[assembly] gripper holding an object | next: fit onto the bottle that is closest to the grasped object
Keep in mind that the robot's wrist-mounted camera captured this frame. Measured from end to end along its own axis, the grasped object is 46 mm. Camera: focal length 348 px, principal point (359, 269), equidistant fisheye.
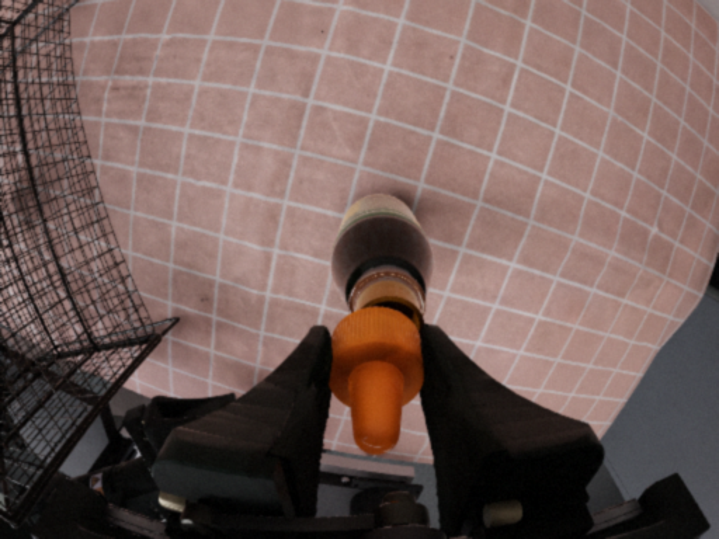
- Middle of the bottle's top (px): (388, 328)
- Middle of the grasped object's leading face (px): (375, 345)
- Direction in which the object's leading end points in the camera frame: [0.02, -0.38, 0.92]
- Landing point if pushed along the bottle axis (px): (375, 340)
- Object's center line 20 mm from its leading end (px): (376, 382)
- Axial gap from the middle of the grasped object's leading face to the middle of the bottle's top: 0.003 m
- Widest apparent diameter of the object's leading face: 89 px
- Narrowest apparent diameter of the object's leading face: 72 px
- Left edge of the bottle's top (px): (352, 330)
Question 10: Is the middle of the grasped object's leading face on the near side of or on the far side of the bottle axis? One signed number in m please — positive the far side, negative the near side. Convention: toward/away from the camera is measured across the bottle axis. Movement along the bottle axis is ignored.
0.004
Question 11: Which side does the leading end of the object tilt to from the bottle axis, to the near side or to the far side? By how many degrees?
Near side, 2.7 deg
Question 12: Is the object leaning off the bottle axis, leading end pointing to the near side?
Yes
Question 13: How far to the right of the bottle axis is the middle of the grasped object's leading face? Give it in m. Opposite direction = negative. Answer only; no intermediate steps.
-0.005
